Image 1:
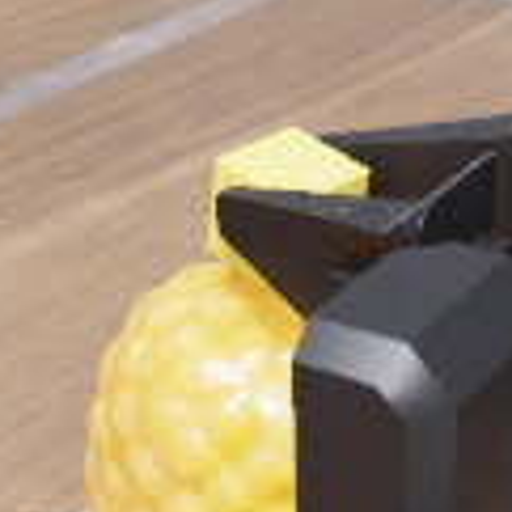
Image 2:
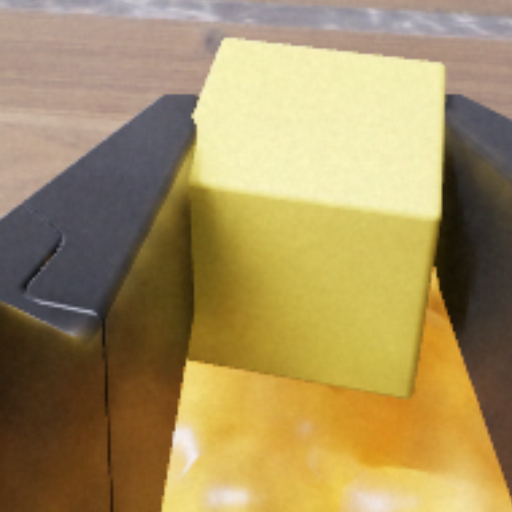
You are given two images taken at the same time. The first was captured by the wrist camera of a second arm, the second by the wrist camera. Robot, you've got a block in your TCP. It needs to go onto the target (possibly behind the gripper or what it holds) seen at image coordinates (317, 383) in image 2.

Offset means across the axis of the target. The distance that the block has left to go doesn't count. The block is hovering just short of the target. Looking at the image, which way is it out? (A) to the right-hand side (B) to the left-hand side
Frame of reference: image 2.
B
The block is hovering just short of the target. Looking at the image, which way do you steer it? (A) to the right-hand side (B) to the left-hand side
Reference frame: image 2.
A
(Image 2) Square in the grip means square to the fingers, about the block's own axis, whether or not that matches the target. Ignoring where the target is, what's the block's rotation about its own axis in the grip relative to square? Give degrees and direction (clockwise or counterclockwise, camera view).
12° clockwise
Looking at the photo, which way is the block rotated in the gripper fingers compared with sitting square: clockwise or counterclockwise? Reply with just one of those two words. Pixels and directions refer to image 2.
clockwise
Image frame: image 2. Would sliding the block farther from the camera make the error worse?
Yes
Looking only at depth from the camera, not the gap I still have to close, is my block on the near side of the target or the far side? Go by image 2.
It's on the far side.
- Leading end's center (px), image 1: (279, 256)
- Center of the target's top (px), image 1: (289, 298)
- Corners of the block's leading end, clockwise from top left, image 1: (205, 250), (281, 216), (355, 263), (277, 299)
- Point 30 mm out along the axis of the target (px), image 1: (302, 188)
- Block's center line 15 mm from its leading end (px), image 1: (287, 200)
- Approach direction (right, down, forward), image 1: [0.01, 0.73, 0.68]
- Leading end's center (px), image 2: (306, 291)
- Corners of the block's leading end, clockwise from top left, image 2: (221, 202), (422, 232), (413, 403), (172, 360)
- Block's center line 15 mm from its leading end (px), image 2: (313, 188)
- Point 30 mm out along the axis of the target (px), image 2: (328, 178)
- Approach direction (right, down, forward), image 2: [0.01, 0.87, 0.49]
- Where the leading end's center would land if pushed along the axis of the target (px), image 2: (303, 361)
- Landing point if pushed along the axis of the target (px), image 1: (275, 296)
